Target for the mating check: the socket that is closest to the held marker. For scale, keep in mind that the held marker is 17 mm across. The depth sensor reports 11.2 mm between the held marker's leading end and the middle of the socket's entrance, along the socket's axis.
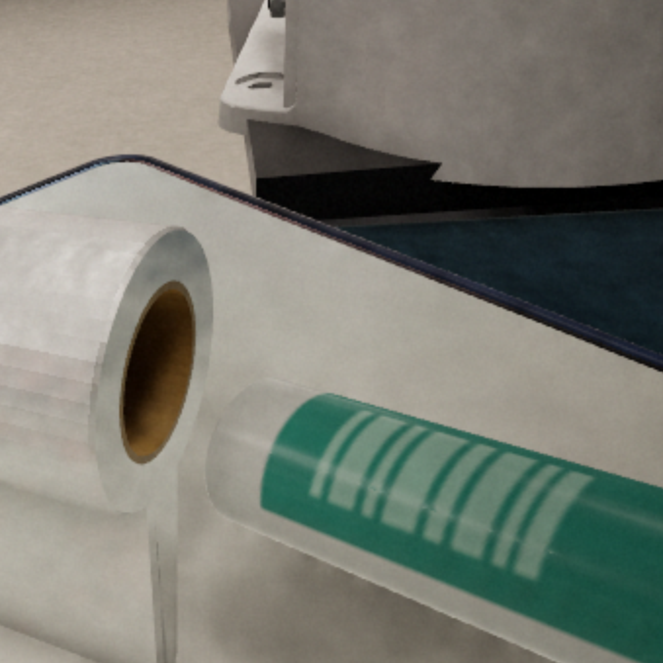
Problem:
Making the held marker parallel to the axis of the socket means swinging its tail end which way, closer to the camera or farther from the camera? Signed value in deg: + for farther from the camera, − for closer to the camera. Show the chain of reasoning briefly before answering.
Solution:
If it were straight, the held marker would be seen about 75° from end-on
It's seen about 57° from end-on
Its tail end leans 75 - 57 = 18° closer to the camera, so its leading end points farther from the camera
=> 18

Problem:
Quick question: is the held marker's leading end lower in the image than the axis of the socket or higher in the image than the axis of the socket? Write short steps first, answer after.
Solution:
Leading end at (252, 448), socket at (160, 373)
Gap along the axis ≈ 11.2 mm
Pushed straight in, it lands at (159, 427)
Its miss has a component of 52.9 px down in the image
Scale that way ≈ 8.48 px/mm
Offset = 52.9 / 8.48 = 6.2 mm
=> Lower

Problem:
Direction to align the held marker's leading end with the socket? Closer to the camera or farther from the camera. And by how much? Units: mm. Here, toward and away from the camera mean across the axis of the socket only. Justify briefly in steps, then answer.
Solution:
Leading end at (252, 448), socket at (160, 373)
Gap along the axis ≈ 11.2 mm
Pushed straight in, it lands at (159, 427)
Its miss has a component of 11.1 px farther from the camera
Scale that way ≈ 3.02 px/mm
Offset = 11.1 / 3.02 = 3.7 mm
=> Closer, 3.7 mm
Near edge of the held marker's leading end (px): (208, 438)
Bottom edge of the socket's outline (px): (142, 456)
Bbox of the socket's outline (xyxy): [123, 289, 192, 456]
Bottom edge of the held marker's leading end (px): (230, 519)
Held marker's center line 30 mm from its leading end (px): (530, 548)
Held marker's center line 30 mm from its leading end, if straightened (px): (561, 520)
